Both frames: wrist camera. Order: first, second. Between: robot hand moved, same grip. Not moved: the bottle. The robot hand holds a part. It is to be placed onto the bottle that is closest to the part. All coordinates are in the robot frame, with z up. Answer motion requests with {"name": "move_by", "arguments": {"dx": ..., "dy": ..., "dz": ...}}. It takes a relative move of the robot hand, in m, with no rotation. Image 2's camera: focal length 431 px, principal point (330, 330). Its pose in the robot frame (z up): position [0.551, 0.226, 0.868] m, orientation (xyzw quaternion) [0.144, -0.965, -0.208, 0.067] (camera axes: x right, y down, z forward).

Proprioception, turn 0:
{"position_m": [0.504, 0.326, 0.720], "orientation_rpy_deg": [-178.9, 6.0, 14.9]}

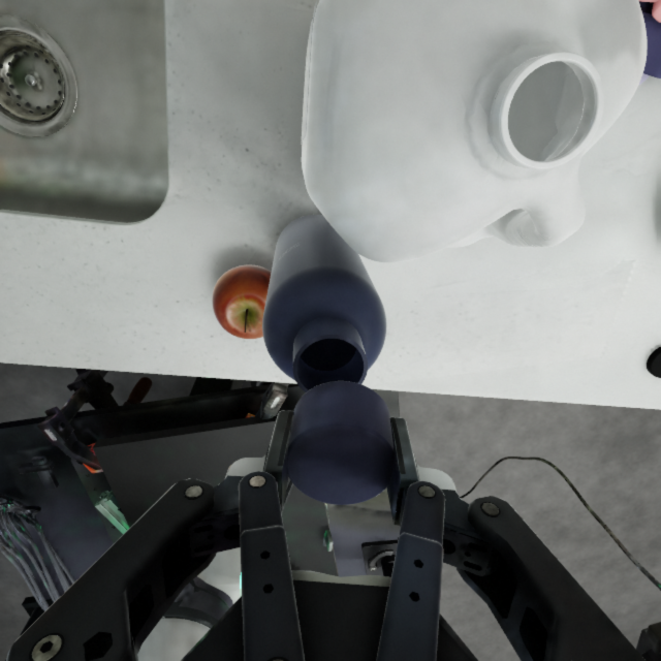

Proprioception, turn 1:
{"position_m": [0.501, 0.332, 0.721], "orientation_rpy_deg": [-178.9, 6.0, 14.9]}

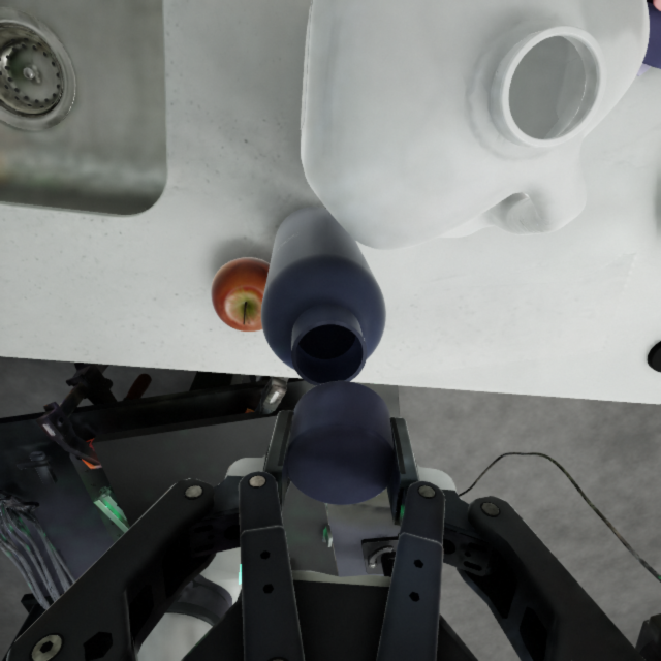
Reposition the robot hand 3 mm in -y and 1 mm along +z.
{"name": "move_by", "arguments": {"dx": 0.000, "dy": -0.003, "dz": 0.001}}
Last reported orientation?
[-178.9, 6.0, 14.9]
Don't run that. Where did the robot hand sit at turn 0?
[0.504, 0.326, 0.720]
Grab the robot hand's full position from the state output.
[0.501, 0.332, 0.721]
